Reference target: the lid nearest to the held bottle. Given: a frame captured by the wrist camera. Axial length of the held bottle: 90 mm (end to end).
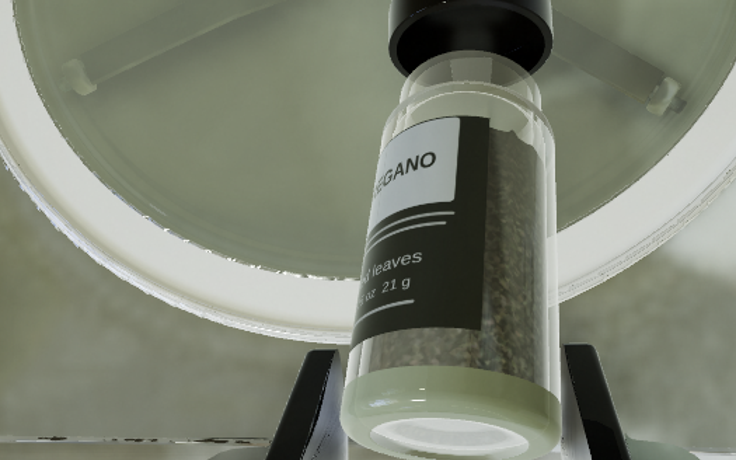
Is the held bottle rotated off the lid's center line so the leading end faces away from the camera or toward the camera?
away
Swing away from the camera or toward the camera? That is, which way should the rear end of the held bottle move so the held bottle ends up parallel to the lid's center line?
away
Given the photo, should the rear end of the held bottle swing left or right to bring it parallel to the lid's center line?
right
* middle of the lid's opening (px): x=470, y=52
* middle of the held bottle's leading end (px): x=470, y=106
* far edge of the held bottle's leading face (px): x=469, y=153
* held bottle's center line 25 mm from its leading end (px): x=465, y=181
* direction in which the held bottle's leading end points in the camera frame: [0.08, -0.87, 0.48]
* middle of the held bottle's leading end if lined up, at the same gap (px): x=471, y=107
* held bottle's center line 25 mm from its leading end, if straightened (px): x=472, y=195
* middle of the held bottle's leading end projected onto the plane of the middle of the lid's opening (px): x=468, y=51
